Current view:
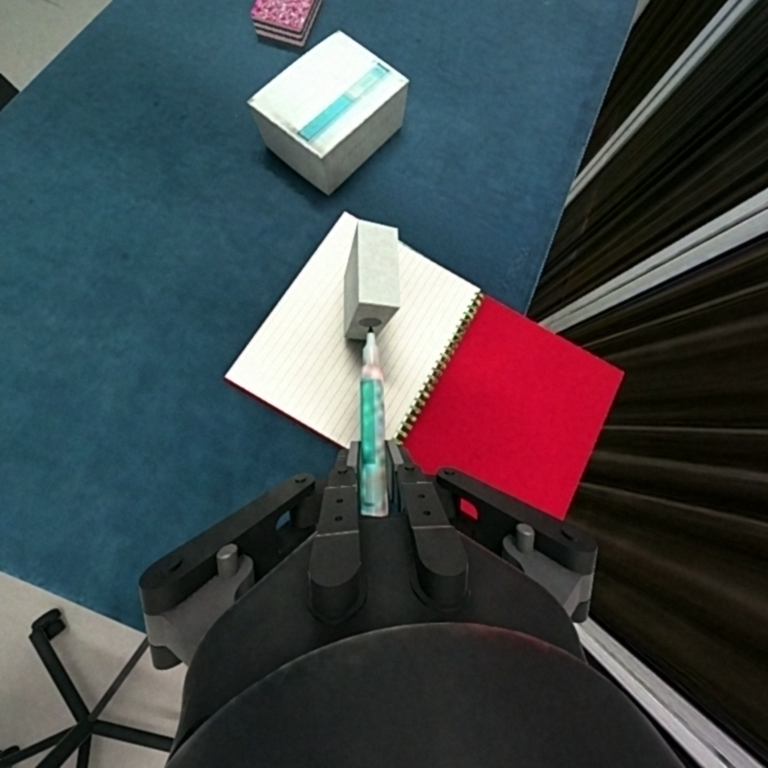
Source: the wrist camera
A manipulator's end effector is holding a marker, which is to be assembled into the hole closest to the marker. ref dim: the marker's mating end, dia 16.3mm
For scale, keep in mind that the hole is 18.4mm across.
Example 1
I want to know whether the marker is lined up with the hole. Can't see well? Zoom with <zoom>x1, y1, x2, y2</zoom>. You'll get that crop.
<zoom>320, 270, 440, 390</zoom>
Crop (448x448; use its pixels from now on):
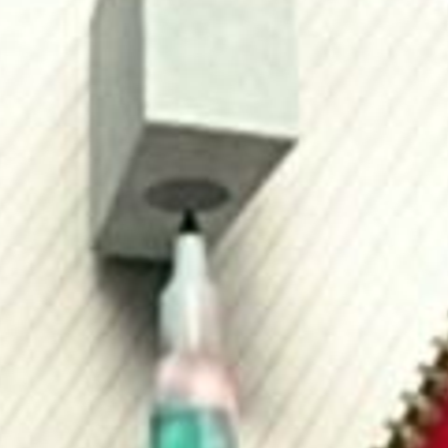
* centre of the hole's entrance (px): x=187, y=196
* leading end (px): x=189, y=212
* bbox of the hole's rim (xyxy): [143, 177, 230, 213]
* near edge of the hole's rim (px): x=187, y=177
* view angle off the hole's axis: 66°
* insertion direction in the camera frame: [-0.03, -0.99, 0.16]
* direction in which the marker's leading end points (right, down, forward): [-0.03, -0.98, 0.21]
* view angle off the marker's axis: 64°
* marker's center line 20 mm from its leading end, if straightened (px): x=191, y=308
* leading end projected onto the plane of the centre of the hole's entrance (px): x=188, y=179

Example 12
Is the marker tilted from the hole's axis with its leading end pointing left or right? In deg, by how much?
0°

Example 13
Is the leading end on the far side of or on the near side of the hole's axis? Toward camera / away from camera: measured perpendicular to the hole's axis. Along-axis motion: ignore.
near side

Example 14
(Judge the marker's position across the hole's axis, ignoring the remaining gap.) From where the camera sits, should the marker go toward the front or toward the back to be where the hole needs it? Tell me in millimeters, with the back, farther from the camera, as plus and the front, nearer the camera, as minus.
+8.1 mm

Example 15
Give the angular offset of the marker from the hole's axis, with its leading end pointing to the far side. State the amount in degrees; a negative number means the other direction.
3
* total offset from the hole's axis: 8.1 mm
